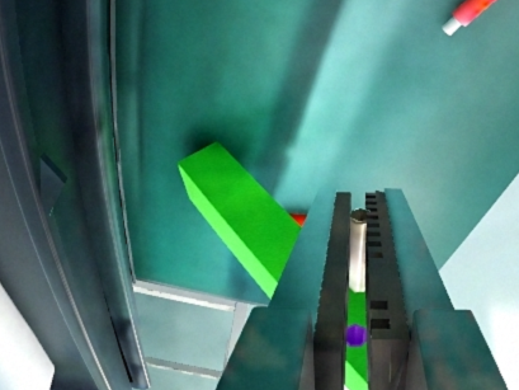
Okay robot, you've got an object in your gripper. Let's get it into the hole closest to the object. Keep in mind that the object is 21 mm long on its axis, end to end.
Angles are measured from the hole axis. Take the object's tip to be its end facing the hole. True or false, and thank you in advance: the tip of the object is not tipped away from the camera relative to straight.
True
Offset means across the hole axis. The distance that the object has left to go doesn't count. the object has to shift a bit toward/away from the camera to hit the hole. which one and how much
toward, 5 mm
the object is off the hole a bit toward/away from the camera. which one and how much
away, 5 mm
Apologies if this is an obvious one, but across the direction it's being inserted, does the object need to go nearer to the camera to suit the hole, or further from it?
nearer
